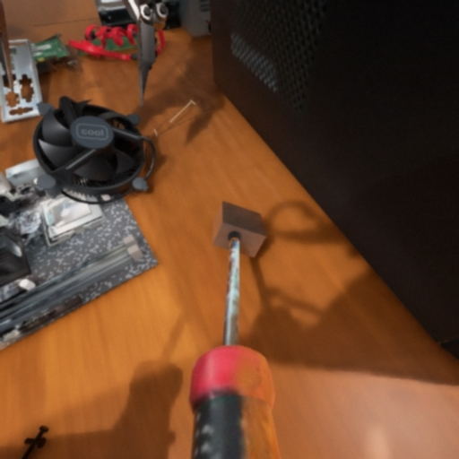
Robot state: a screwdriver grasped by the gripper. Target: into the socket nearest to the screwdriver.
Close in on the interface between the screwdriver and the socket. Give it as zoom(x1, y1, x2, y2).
zoom(200, 190, 300, 290)
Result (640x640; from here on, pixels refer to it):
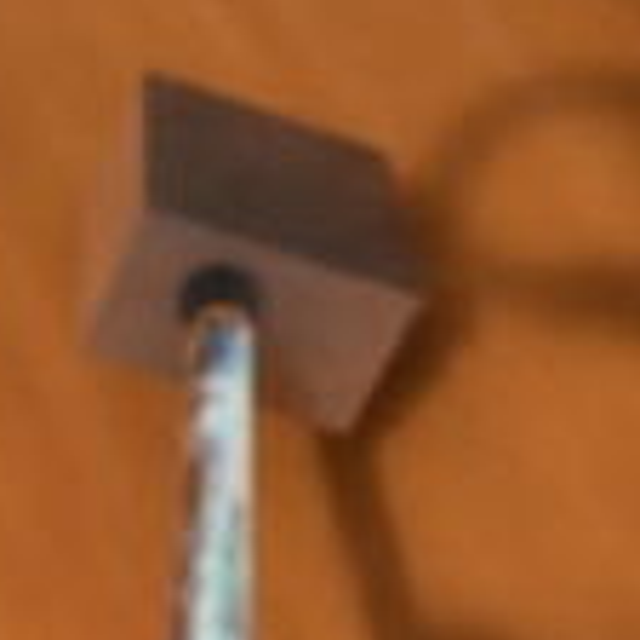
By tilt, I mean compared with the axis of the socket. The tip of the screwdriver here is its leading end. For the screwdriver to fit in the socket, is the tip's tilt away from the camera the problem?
Yes
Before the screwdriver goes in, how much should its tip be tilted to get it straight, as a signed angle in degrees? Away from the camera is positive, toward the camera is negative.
-4°
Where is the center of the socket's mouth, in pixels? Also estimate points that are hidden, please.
(221, 302)
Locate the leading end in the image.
(221, 323)
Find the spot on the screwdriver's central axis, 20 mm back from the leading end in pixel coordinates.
(227, 427)
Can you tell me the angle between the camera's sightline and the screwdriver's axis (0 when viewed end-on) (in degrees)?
32
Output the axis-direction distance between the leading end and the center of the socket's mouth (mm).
3.6
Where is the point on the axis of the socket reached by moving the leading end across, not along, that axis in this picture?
(222, 320)
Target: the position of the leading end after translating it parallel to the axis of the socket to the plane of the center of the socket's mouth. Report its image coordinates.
(219, 304)
